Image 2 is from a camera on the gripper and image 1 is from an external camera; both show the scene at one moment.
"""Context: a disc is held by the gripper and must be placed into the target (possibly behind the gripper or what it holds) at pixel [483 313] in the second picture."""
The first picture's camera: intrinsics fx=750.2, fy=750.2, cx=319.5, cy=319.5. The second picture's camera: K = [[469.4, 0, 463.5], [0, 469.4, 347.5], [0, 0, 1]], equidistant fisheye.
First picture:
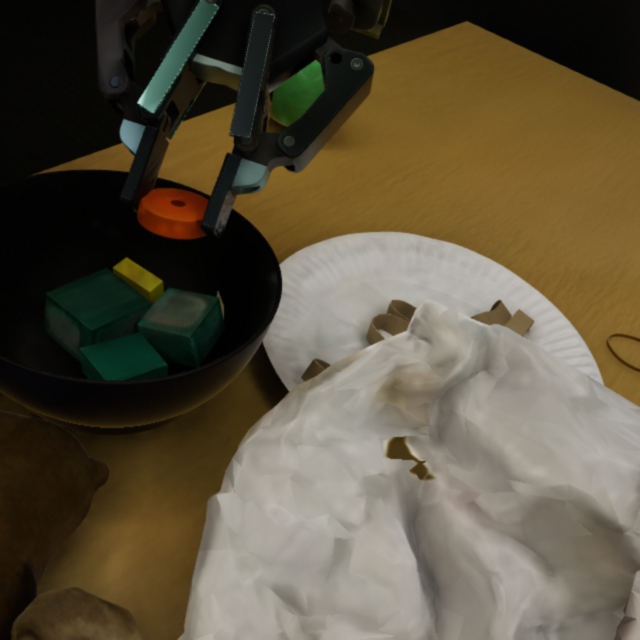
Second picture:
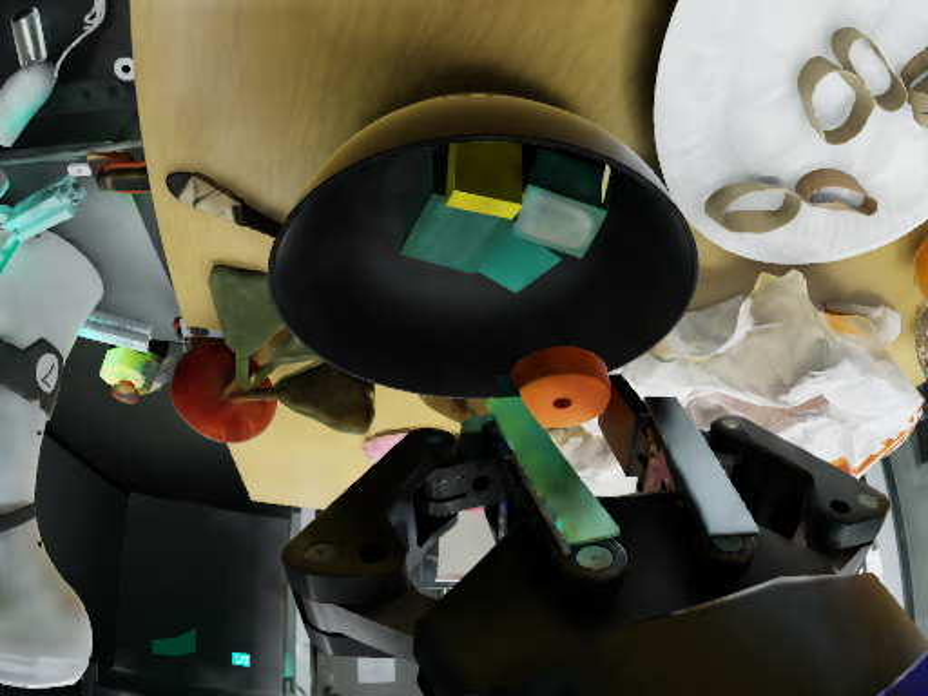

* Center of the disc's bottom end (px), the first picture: [174, 222]
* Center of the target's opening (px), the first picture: [115, 261]
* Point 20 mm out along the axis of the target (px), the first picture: [118, 229]
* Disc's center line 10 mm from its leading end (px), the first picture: [177, 204]
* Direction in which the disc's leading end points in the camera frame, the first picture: [-0.23, 0.84, 0.50]
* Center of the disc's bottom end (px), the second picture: [558, 376]
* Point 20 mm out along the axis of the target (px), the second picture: [485, 358]
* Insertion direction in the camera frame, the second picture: [-0.02, -0.87, 0.48]
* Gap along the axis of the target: 30.9 mm
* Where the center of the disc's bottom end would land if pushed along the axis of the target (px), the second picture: [549, 305]
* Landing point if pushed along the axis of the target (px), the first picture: [167, 272]
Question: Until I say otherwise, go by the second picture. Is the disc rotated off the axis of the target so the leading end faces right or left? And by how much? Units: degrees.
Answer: 1° right
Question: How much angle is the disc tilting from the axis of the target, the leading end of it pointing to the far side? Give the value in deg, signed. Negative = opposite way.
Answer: 9
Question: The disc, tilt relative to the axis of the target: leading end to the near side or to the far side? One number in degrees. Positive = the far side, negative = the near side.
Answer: 9
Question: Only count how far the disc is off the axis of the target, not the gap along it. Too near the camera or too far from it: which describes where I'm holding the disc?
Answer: Too near the camera.
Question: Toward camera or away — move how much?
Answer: 1.8 mm away from the camera.
